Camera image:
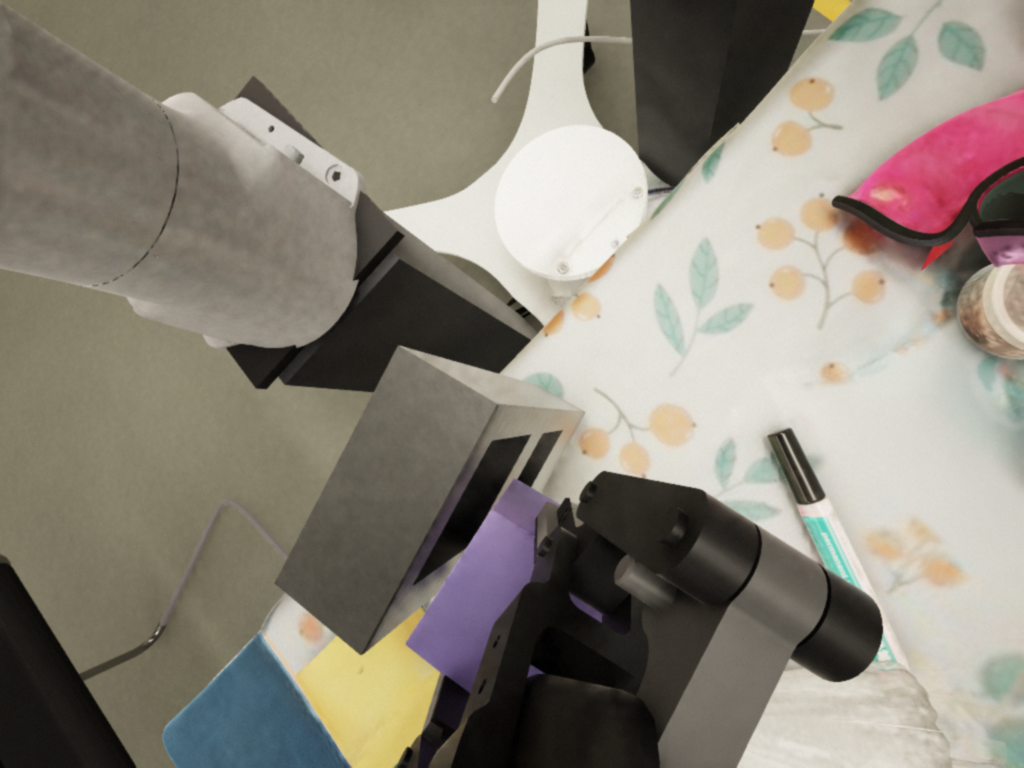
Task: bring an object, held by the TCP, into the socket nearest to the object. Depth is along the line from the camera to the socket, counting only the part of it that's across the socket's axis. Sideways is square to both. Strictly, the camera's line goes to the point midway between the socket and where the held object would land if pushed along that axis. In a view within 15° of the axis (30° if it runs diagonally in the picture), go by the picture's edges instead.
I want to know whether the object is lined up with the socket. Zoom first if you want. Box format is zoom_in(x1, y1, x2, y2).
zoom_in(210, 368, 610, 768)
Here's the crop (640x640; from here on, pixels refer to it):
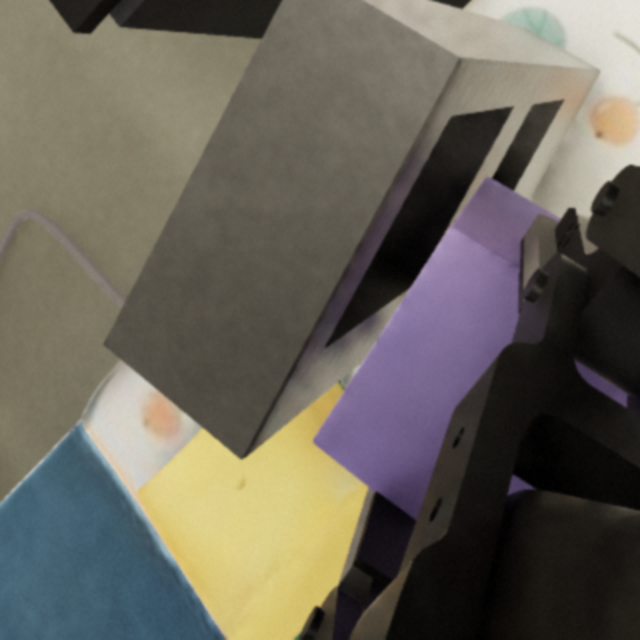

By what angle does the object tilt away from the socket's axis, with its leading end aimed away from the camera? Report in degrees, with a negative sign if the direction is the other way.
-9

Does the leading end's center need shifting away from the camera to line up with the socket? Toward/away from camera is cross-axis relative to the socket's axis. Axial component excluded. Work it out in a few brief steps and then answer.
Leading end at [410, 290], socket at [431, 212]
Gap along the axis ≈ 6.8 mm
Pushed straight in, it lands at [385, 273]
Its miss has a component of 5.2 px towards the camera
Scale that way ≈ 0.94 px/mm
Offset = 5.2 / 0.94 = 5.5 mm
Answer: yes

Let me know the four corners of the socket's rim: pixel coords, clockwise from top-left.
[451, 115], [514, 106], [416, 284], [323, 349]

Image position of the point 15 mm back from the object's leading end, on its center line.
[468, 331]

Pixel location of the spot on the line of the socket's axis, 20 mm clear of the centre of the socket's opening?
[504, 260]

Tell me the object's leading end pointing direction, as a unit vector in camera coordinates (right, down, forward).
[-0.83, -0.54, 0.12]

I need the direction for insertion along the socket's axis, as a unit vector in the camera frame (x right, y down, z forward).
[-0.84, -0.48, 0.27]

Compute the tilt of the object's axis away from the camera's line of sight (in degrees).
89

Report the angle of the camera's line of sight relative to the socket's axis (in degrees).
78

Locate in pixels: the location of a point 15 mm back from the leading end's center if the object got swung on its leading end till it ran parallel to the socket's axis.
[467, 331]

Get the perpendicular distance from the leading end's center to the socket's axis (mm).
17.3
